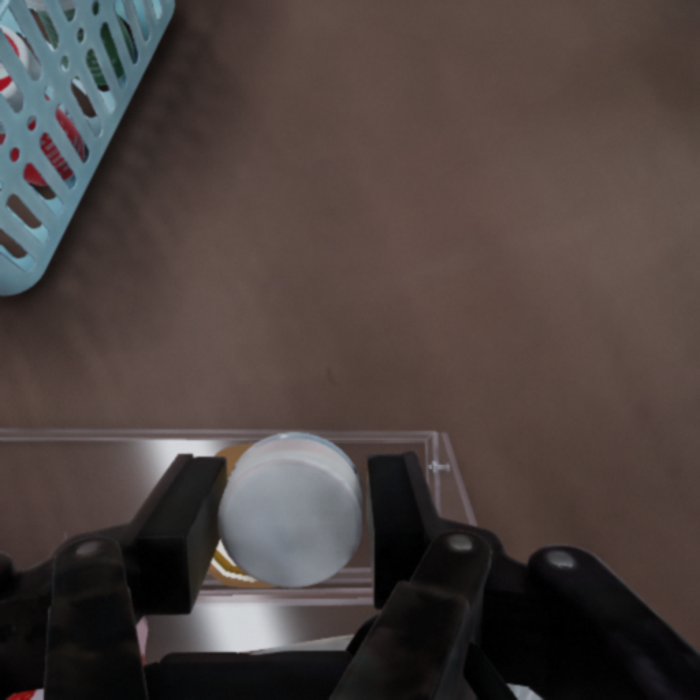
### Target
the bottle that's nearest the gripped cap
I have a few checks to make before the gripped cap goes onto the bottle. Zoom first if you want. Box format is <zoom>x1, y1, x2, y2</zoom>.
<zoom>140, 370, 430, 660</zoom>
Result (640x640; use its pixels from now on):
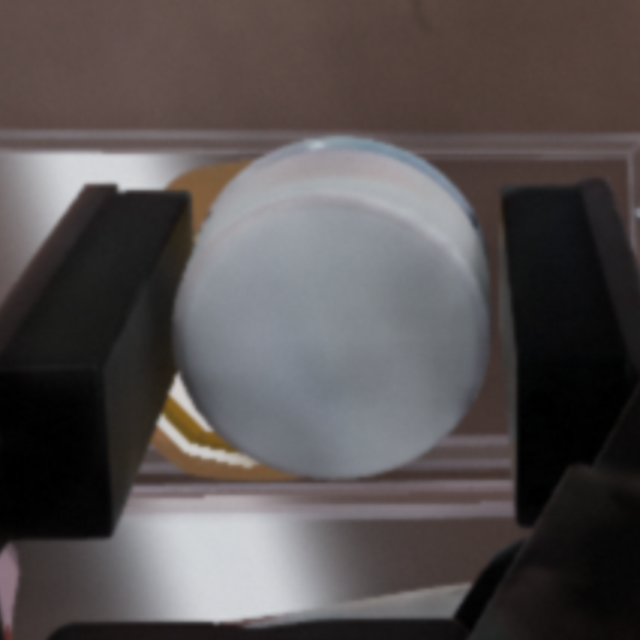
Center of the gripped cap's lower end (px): (342, 274)
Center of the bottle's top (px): (247, 340)
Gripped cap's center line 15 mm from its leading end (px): (332, 335)
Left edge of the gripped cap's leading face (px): (194, 271)
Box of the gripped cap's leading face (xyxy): [194, 135, 489, 406]
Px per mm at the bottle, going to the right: 7.2
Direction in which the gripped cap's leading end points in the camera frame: [-0.02, -0.23, 0.97]
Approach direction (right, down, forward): [-0.06, 0.23, 0.97]
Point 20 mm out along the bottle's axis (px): (229, 353)
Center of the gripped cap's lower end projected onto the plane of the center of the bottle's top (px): (345, 271)
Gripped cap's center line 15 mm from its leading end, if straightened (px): (338, 278)
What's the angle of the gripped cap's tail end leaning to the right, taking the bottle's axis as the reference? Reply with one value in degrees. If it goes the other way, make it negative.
-2.3
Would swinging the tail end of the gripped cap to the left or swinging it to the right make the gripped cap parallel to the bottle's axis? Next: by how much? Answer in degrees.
Right, 2.3°
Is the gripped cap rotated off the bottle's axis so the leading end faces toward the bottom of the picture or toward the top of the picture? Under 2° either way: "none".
Up
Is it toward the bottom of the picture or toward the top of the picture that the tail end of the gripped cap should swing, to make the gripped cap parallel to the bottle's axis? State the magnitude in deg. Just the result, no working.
Up, 26.4°
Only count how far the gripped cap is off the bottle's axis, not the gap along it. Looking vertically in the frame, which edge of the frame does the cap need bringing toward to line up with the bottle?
The bottom edge
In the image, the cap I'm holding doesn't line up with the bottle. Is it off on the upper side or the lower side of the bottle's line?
upper
